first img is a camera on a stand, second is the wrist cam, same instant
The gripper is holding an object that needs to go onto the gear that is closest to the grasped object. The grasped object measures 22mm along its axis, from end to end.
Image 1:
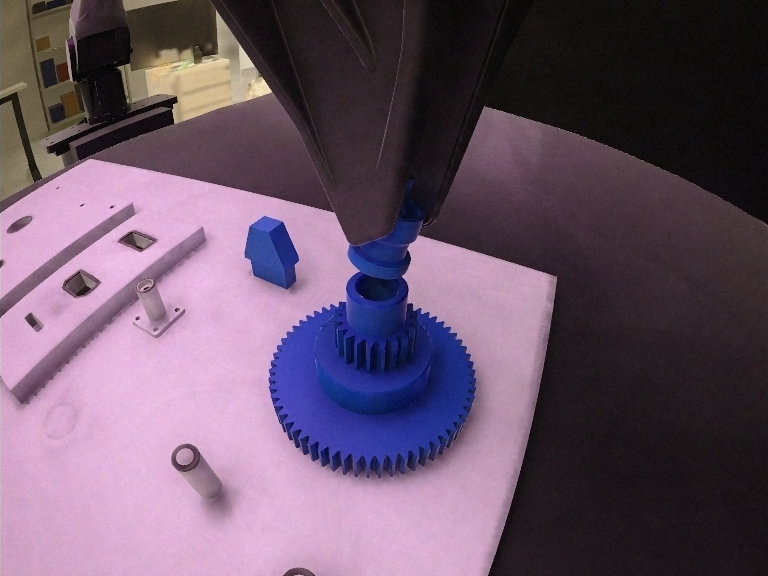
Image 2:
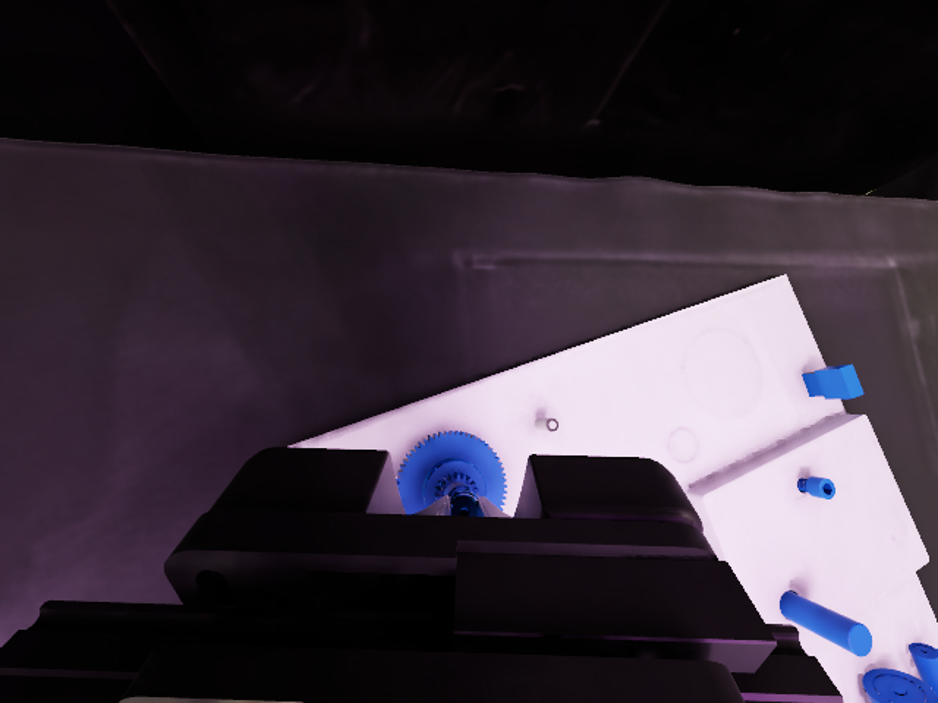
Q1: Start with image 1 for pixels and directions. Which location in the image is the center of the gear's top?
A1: (377, 285)

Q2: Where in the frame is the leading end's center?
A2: (377, 260)

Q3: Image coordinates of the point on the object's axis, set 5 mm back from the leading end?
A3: (383, 242)

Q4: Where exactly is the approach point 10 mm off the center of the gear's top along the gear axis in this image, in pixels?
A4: (379, 252)

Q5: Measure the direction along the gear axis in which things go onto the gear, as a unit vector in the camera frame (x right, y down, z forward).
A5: [-0.04, 0.76, 0.65]

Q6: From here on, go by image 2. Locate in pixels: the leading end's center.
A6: (464, 507)

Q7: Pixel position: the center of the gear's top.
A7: (462, 502)

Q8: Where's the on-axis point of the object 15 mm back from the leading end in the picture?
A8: (464, 512)

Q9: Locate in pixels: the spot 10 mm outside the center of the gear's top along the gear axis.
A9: (466, 508)

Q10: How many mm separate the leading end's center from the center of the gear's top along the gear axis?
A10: 7 mm

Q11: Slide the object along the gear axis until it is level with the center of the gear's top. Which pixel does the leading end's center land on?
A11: (461, 503)

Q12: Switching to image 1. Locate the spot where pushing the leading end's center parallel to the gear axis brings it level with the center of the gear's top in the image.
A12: (376, 284)

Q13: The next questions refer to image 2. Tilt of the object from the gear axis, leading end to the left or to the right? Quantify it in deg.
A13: 12° right

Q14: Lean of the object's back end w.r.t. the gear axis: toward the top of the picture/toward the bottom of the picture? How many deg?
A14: 8° up
